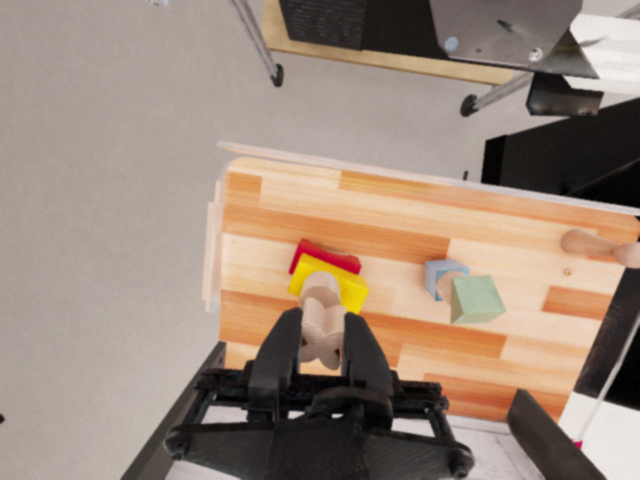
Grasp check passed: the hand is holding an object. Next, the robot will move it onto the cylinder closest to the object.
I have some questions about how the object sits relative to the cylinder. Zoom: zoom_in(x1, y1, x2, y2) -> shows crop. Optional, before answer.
zoom_in(260, 260, 360, 360)
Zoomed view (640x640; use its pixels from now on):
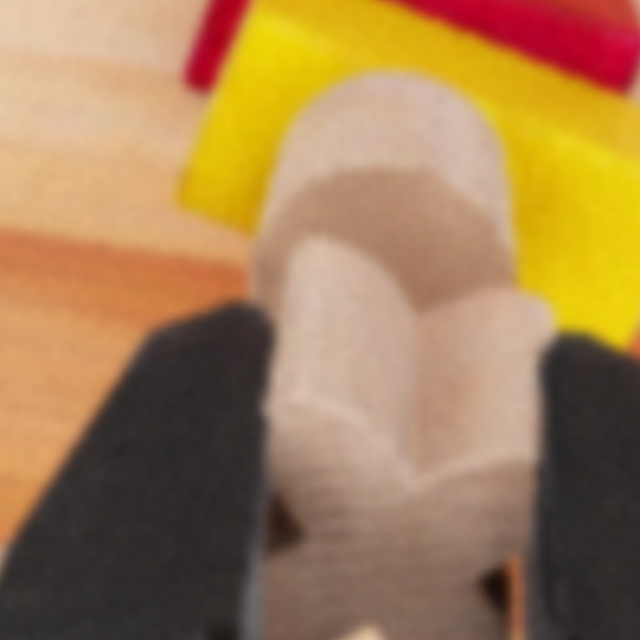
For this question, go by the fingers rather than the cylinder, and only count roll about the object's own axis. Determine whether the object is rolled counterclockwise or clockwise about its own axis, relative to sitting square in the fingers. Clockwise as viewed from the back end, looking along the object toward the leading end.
Clockwise
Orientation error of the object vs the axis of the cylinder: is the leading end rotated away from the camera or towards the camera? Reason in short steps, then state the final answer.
If it were straight, the object would be seen about 29° from end-on
It's seen about 34° from end-on
Its back end leans 34 - 29 = 5° away from the camera, so its leading end points towards the camera
Answer: Towards
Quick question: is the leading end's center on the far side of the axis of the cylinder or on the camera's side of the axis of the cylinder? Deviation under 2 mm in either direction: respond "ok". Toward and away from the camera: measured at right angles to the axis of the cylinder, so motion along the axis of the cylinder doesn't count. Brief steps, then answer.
Leading end at (397, 379), cylinder at (383, 287)
Gap along the axis ≈ 19.8 mm
Pushed straight on, it lands at (403, 285)
Its miss has a component of 3.8 px towards the camera
Scale that way ≈ 8.69 px/mm
Offset = 3.8 / 8.69 = 0.4 mm
Answer: ok
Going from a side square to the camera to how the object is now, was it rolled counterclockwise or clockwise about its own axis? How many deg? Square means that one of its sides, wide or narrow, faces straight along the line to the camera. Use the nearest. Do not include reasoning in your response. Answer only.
Clockwise, 11°
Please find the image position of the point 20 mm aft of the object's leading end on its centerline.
(391, 520)
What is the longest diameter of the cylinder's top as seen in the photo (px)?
267 px
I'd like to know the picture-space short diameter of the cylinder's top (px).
248 px
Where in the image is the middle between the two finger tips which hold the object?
(400, 430)
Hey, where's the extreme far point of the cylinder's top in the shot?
(374, 410)
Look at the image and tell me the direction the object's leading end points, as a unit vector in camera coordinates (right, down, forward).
[0.03, -0.29, 0.96]
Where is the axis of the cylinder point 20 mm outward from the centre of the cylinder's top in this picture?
(375, 383)
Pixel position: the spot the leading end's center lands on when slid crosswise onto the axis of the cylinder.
(375, 382)
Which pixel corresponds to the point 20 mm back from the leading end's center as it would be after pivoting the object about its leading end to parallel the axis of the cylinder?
(391, 502)
